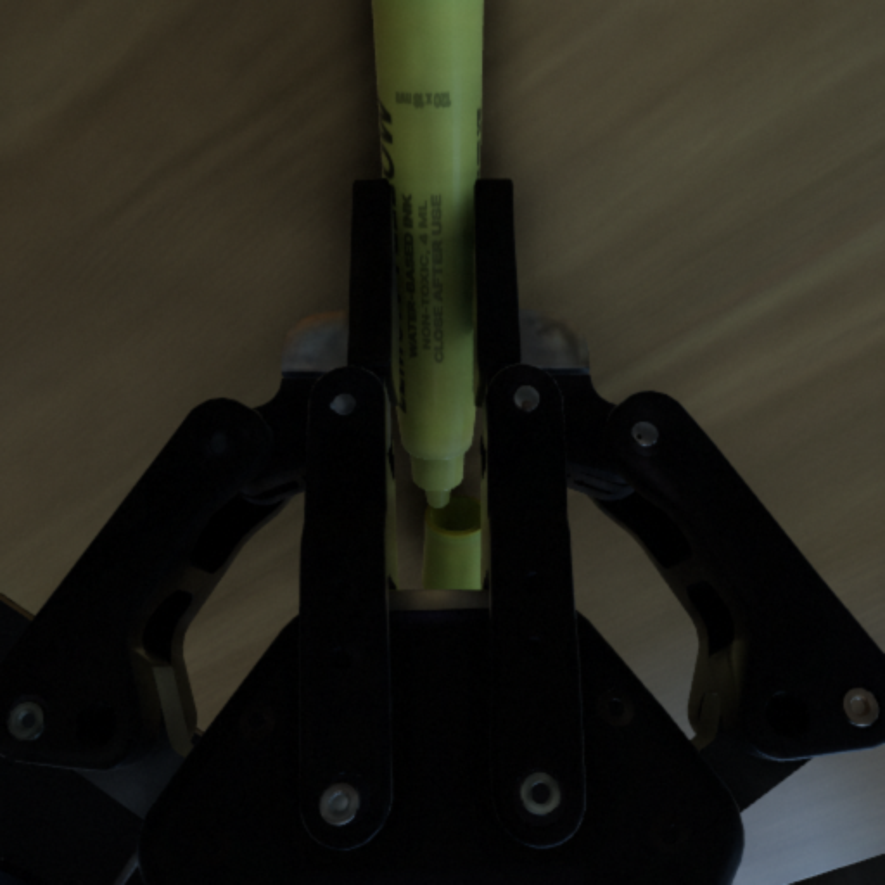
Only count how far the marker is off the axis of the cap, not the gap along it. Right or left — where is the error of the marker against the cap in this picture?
Left
